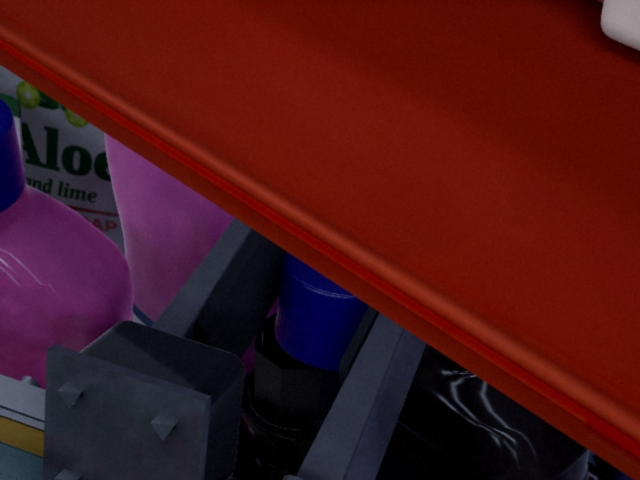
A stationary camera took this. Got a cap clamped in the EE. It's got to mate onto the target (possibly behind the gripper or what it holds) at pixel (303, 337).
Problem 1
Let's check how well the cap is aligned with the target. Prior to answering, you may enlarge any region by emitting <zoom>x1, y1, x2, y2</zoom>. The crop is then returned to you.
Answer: <zoom>180, 190, 470, 480</zoom>
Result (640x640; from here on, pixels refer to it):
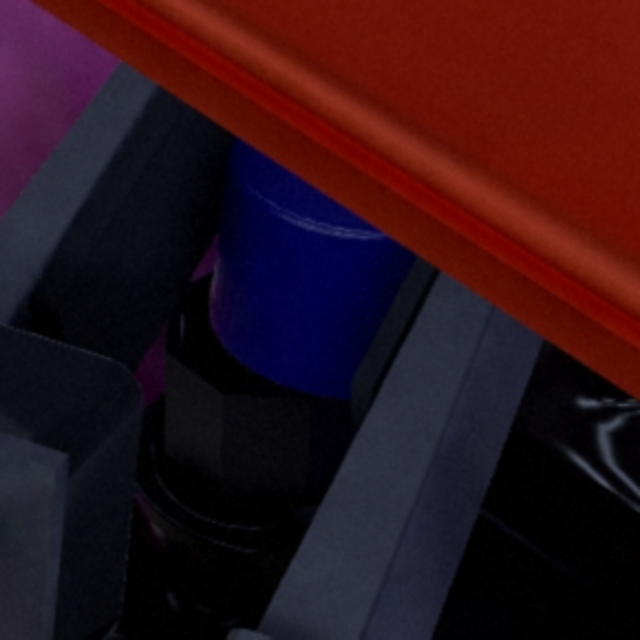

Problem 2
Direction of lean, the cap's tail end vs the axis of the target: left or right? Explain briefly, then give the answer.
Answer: Lower end at (348, 318)
10 mm back along its center line: (356, 236)
If it were straight, that would be at (352, 242)
The difference has a component of 4.1 px right
At about 9.98 px/mm, that's 4.1 / 9.98 = 0.4 mm
Its tail end leans asin(0.4 / 10) = 2° that way, so its lower end points left
Answer: Right

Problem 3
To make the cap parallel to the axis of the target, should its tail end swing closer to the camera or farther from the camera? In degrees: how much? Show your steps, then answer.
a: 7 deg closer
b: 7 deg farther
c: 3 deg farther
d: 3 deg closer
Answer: If it were straight, the cap would be seen about 49° from end-on
It's seen about 56° from end-on
Its tail end leans 56 - 49 = 7° farther from the camera, so its lower end points closer to the camera
Answer: a

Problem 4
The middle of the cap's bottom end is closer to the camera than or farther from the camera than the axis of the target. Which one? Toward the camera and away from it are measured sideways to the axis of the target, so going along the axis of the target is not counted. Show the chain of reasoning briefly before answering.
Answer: Lower end at (348, 318), target at (272, 326)
Gap along the axis ≈ 4.2 mm
Pushed straight on, it lands at (346, 349)
Its miss has a component of 20.3 px closer to the camera
Scale that way ≈ 6.37 px/mm
Offset = 20.3 / 6.37 = 3.2 mm
Answer: Closer
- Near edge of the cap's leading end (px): (347, 401)
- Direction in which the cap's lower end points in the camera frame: [-0.08, 0.86, 0.50]
